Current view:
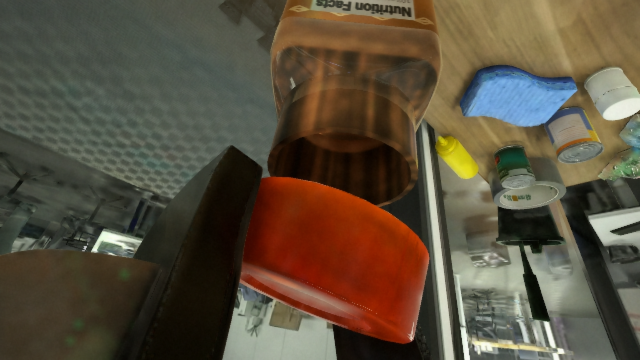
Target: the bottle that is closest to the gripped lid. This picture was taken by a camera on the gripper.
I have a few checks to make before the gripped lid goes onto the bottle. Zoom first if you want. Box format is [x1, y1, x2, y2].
[200, 50, 510, 360]
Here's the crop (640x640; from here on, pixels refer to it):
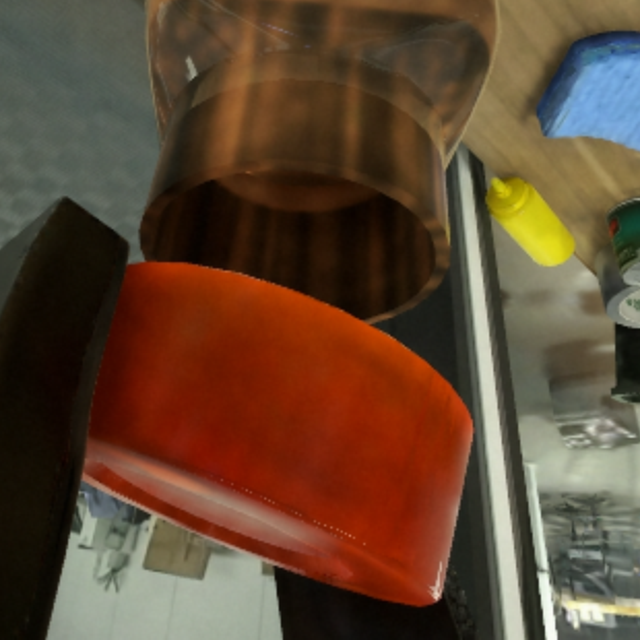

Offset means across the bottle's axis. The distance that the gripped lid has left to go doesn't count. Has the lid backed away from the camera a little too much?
Yes

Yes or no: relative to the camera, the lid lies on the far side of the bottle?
Yes

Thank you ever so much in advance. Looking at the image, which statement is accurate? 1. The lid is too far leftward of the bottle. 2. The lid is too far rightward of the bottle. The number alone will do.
1

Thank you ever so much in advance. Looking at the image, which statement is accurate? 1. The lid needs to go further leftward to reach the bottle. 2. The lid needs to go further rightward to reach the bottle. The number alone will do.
2

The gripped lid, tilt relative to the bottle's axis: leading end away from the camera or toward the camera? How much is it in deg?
away, 1 degree
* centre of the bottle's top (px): x=287, y=264
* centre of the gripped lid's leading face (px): x=261, y=381
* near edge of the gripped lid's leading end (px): x=269, y=279
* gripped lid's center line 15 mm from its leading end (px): x=210, y=519
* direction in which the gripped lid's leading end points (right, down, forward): [0.34, -0.80, 0.50]
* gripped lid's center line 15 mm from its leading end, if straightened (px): x=245, y=528
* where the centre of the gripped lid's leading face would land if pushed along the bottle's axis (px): x=273, y=270
